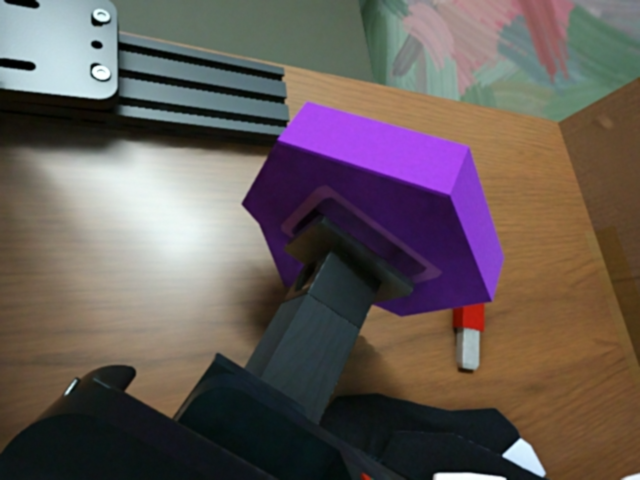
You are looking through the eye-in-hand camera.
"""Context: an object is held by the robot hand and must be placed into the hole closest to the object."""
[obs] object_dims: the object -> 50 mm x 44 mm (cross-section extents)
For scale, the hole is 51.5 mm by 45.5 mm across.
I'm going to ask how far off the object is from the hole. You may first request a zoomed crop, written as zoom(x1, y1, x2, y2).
zoom(230, 140, 490, 400)
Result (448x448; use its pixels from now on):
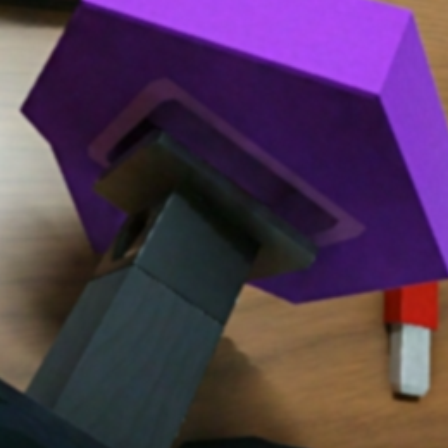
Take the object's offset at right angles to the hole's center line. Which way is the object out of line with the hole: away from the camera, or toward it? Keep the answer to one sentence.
It is out of line away from the camera.
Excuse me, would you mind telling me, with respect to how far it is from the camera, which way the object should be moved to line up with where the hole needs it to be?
Nearer the camera
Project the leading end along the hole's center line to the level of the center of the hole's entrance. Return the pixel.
(208, 195)
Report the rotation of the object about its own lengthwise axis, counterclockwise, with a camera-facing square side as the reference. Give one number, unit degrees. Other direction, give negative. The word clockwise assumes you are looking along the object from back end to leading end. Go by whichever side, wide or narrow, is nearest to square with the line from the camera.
-18
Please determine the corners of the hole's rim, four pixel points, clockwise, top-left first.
(101, 157), (169, 93), (344, 224), (242, 256)
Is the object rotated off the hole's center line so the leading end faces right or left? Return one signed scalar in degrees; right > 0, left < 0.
0
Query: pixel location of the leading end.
(201, 207)
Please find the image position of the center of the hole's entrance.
(211, 187)
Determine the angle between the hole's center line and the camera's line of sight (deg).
62 degrees
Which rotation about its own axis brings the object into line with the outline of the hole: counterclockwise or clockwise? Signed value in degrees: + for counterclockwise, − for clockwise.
1
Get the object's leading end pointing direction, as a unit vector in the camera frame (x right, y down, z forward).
[0.45, -0.77, 0.46]
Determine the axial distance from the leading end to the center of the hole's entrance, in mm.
3.9 mm
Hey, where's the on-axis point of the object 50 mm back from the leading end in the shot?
(110, 383)
